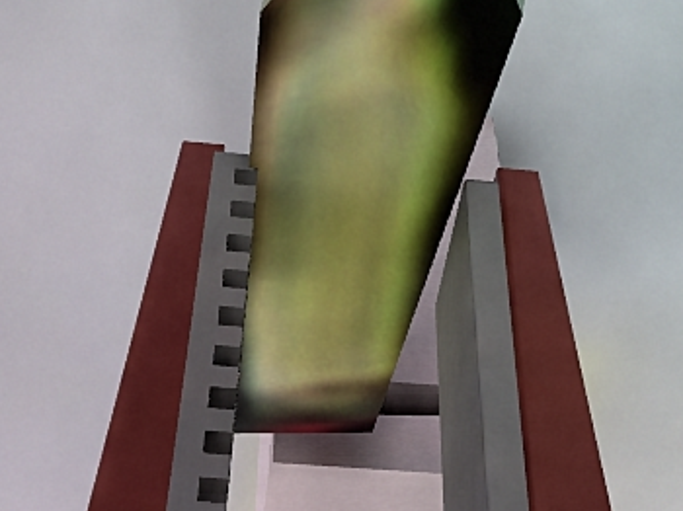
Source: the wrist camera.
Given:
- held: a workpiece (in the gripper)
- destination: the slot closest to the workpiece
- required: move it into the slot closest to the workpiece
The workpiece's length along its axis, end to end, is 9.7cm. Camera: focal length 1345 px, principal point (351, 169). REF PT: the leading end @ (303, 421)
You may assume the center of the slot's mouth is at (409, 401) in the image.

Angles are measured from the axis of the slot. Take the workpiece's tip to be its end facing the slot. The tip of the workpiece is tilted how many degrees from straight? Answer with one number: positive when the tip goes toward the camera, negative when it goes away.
-17°
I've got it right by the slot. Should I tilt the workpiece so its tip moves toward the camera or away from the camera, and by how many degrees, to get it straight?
Tip toward the camera, 17°
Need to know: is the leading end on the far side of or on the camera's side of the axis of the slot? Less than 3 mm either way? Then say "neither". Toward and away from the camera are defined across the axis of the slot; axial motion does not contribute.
Camera's side
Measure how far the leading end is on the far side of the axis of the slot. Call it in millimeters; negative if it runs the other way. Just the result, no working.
-7.9
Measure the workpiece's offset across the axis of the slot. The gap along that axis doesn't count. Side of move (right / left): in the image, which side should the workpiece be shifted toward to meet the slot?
Right
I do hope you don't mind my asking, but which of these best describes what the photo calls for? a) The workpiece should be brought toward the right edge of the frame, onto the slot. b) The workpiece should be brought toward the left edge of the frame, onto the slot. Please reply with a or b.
a
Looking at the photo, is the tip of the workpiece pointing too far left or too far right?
It's pointing too far left.
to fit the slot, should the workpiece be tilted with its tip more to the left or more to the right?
right
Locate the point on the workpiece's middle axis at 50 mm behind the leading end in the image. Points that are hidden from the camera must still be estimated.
(342, 215)
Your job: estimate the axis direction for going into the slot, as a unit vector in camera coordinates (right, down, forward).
[-0.12, 0.77, 0.63]
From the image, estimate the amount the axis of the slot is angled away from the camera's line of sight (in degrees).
42 degrees
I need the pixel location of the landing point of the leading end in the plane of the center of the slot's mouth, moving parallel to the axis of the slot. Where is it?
(302, 428)
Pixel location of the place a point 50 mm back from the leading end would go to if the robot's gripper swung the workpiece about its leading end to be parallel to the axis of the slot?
(349, 106)
